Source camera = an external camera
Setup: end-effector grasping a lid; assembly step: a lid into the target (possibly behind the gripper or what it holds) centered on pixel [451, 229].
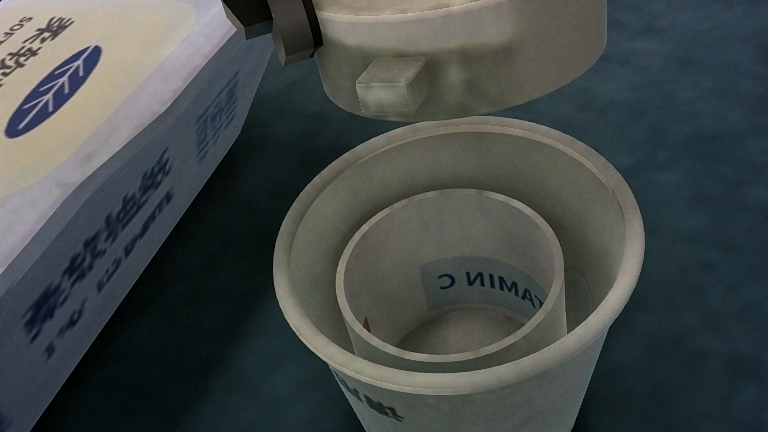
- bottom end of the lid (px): (461, 55)
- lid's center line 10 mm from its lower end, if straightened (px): (455, 8)
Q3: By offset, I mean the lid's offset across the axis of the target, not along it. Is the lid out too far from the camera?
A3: Yes
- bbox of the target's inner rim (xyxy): [285, 122, 626, 370]
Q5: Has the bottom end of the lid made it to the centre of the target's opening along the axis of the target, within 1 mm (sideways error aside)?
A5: no
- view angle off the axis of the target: 44.5 degrees
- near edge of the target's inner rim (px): (469, 371)
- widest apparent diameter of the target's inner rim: 344 px
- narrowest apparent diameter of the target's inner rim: 244 px
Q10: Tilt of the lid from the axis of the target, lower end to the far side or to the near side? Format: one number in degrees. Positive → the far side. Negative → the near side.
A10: -11.5
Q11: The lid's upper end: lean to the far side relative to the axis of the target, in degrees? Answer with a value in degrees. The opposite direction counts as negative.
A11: 11.5
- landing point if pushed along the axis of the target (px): (476, 169)
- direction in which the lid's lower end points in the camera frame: [0.20, 0.82, 0.53]
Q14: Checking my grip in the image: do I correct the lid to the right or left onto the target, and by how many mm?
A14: Left, 6.8 mm
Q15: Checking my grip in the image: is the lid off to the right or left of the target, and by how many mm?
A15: Right, 6.8 mm
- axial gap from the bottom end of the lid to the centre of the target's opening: 28.9 mm
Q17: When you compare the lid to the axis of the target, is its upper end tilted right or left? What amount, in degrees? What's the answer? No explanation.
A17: left, 1.5 degrees
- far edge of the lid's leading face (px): (452, 8)
